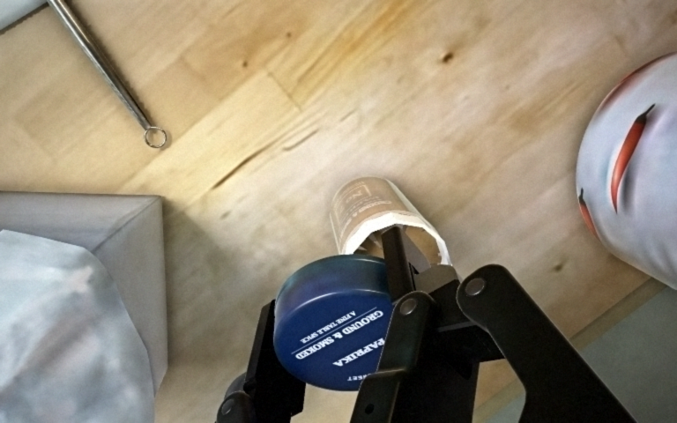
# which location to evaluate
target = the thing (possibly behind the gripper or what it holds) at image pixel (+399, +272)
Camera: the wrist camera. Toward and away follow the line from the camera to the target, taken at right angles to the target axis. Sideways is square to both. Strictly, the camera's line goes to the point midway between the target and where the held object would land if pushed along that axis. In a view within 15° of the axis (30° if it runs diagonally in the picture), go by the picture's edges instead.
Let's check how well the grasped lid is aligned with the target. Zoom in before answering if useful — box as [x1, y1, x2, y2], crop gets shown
[160, 83, 500, 423]
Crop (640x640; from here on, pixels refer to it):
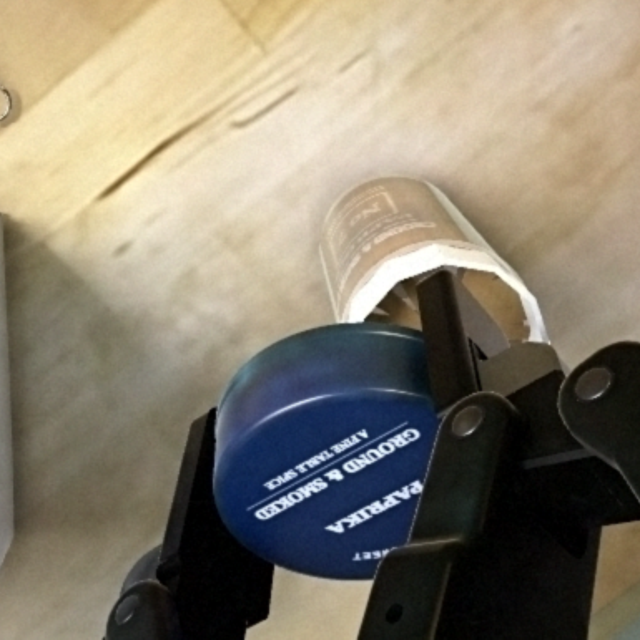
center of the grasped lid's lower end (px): (357,426)
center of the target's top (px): (450,356)
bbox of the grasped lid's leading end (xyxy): [216, 321, 497, 515]
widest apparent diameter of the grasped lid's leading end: 281 px
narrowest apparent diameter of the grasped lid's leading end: 193 px
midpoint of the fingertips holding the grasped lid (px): (344,365)
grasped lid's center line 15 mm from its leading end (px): (360,491)
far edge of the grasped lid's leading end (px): (404,508)
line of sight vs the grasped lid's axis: 47.7°
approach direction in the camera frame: [-0.08, -0.24, 0.97]
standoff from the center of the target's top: 38.7 mm
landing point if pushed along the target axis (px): (339,353)

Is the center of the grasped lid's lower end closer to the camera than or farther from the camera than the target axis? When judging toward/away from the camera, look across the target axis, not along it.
closer

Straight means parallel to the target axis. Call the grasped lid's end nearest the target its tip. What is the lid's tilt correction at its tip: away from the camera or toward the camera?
The tip needs 20.9° away from the camera.

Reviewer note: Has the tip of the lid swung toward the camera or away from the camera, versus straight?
The tip has swung 20.9° toward the camera.

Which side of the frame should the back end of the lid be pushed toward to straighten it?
Right

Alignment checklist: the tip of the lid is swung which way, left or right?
right

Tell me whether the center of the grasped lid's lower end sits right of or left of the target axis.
left

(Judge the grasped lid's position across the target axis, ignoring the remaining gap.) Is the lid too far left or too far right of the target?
left
